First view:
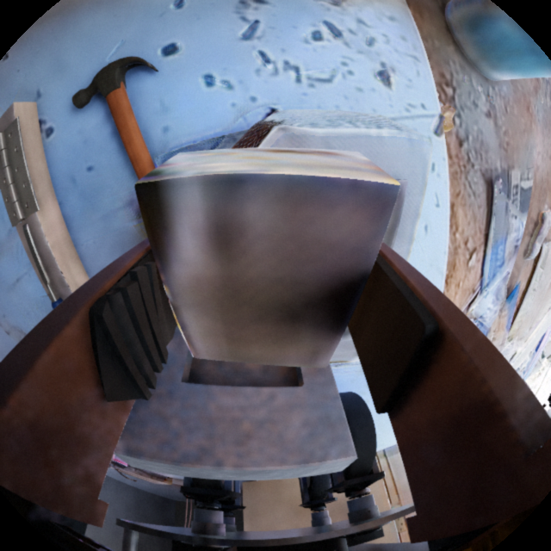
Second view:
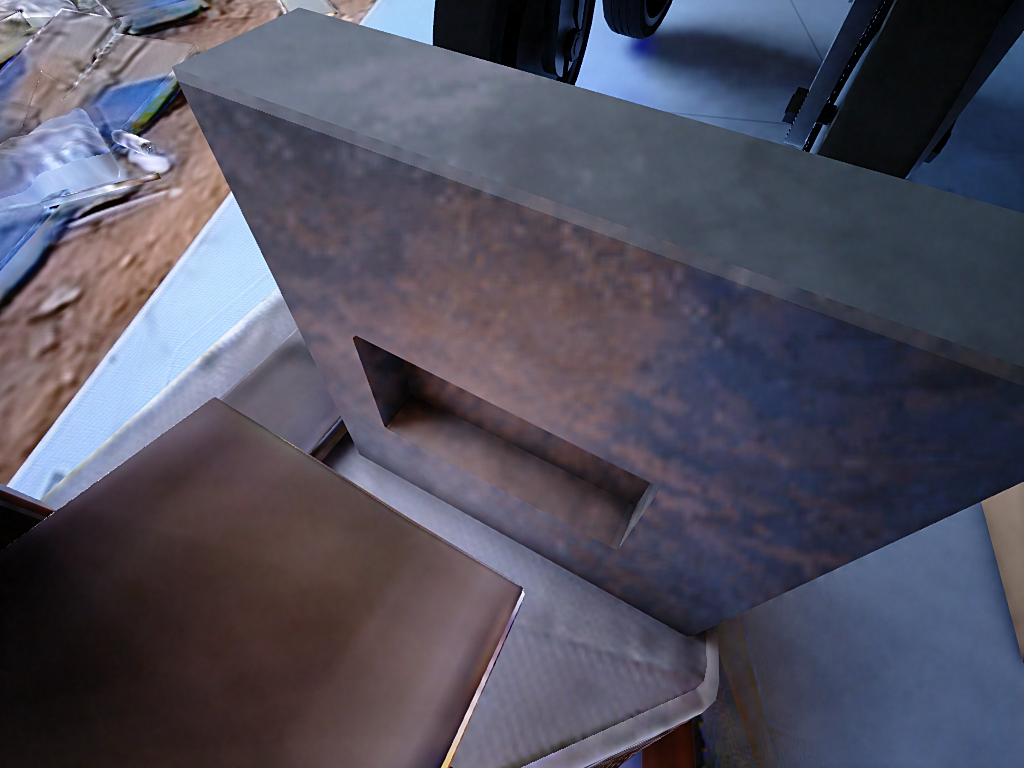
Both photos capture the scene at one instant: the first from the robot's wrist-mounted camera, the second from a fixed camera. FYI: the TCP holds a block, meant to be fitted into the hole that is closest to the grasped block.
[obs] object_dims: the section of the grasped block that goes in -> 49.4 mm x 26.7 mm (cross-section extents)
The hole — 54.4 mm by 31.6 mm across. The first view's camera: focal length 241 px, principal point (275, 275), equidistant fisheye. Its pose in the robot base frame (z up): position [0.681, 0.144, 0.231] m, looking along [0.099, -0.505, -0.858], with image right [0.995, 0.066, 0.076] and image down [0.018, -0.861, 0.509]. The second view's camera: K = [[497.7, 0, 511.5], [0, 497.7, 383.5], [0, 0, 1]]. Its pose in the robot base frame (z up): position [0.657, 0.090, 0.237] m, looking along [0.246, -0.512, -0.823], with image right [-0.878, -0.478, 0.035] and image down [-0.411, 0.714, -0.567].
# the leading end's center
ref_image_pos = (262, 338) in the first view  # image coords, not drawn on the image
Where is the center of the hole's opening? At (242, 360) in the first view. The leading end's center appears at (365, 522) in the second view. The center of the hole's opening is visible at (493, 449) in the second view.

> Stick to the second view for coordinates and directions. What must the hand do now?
Tilt the block's rear end 10.6° farther from the camera, pivoting on its leading end. Twist it 4.5° counterclockwise, as seen from its rear end. Shift the block 10.3 mm right and 4.6 mm farther from the camera. Then guide it straight in.
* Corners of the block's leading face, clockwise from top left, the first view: (207, 309), (320, 314), (327, 368), (194, 363)
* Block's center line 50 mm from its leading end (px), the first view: (264, 221)
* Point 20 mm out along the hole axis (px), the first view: (241, 330)
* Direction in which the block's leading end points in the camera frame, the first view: [-0.05, 0.75, 0.66]
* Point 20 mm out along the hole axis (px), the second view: (429, 548)
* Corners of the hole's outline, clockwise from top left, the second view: (350, 333), (663, 483), (617, 550), (384, 427)
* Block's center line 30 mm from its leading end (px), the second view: (187, 747)
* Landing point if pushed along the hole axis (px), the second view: (450, 406)
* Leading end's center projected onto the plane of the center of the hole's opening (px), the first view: (260, 373)

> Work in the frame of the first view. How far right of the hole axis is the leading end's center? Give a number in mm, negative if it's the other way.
+8.4

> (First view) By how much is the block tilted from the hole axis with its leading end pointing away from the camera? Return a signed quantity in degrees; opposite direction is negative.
+10.6
